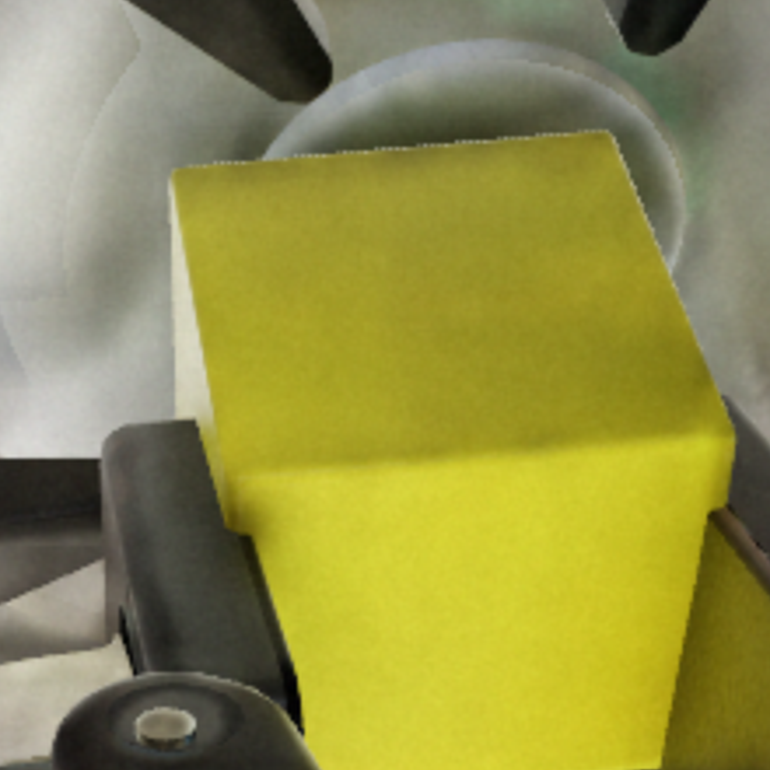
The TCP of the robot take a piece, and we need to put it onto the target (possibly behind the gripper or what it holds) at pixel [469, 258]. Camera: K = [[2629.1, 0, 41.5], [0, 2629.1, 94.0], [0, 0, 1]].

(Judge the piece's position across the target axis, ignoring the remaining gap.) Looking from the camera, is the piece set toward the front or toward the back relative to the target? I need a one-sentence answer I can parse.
It is set toward the back.

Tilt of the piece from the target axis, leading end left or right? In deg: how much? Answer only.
0°

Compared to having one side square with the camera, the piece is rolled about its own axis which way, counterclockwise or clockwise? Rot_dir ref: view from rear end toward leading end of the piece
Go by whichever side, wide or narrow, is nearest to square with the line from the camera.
clockwise

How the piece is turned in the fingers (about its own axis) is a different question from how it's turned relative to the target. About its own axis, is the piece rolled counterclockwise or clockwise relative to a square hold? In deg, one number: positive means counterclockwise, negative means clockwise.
+3

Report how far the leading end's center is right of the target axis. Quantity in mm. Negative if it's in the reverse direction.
-7

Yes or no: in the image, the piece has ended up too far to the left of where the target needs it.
Yes

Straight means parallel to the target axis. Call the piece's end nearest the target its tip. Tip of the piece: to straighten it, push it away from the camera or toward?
Away

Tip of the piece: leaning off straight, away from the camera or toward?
Toward

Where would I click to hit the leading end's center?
[384, 312]

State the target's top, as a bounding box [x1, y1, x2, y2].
[257, 81, 683, 420]

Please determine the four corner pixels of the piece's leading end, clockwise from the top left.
[168, 163], [612, 124], [580, 447], [177, 483]

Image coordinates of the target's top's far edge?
[514, 411]

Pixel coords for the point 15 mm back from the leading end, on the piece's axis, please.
[427, 466]

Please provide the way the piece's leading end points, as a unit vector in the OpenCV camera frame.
[-0.07, -0.59, 0.80]

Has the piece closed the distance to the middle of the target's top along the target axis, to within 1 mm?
yes

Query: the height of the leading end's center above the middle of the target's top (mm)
1

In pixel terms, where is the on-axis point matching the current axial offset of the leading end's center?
[472, 266]

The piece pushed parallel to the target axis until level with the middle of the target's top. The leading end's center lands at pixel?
[382, 304]

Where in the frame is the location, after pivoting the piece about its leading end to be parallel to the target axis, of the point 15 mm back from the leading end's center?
[427, 461]
